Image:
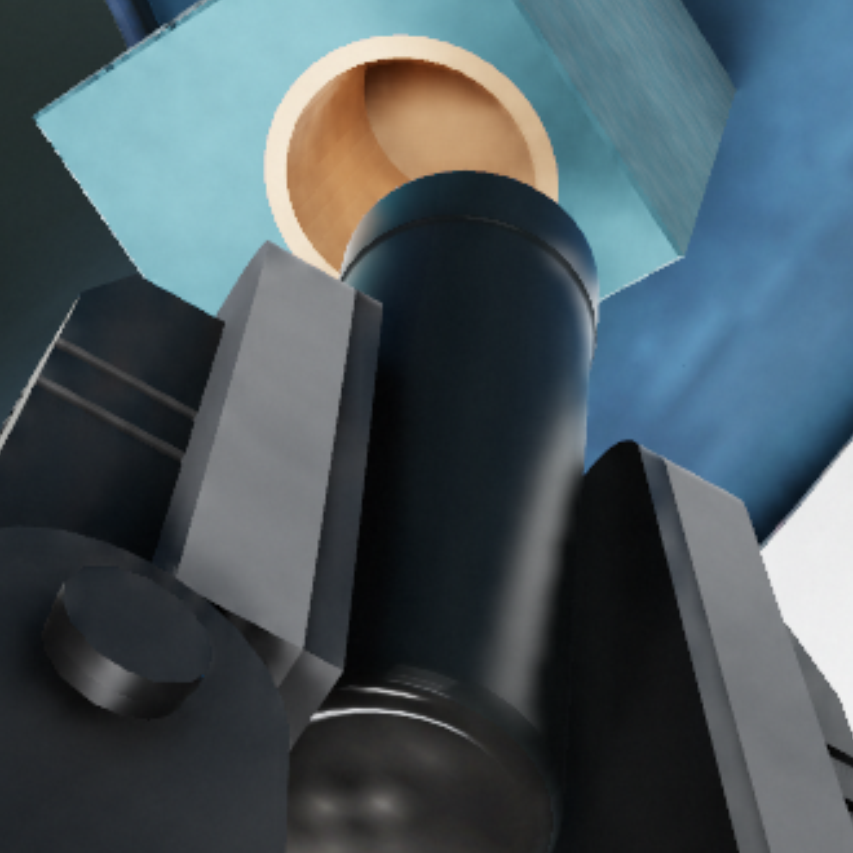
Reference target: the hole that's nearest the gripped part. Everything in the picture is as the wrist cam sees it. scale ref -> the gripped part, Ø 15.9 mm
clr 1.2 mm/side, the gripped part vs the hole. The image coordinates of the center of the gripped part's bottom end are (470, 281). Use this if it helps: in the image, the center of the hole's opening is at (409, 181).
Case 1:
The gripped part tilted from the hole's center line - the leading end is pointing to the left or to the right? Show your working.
Leading end at (470, 281)
30 mm back along its center line: (421, 596)
If it were straight, that would be at (337, 512)
The difference has a component of 80.0 px to the right
At about 20.15 px/mm, that's 80.0 / 20.15 = 4.0 mm
Its back end leans asin(4.0 / 30) = 8° that way, so its leading end points to the left
Answer: Left

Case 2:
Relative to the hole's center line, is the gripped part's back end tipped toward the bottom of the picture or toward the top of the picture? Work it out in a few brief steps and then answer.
Leading end at (470, 281)
30 mm back along its center line: (421, 596)
If it were straight, that would be at (337, 512)
The difference has a component of 80.2 px toward the bottom of the picture
At about 18.3 px/mm, that's 80.2 / 18.3 = 4.4 mm
Its back end leans asin(4.4 / 30) = 8° that way, so its leading end points toward the top of the picture
Answer: Down
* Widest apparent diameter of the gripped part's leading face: 255 px
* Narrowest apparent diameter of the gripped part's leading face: 218 px
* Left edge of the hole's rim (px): (285, 172)
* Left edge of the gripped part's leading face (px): (343, 279)
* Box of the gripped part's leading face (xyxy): [343, 168, 598, 388]
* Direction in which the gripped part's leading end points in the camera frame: [0.09, -0.45, 0.89]
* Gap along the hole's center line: 16.1 mm
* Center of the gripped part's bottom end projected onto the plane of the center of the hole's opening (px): (519, 196)
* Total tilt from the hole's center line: 11°
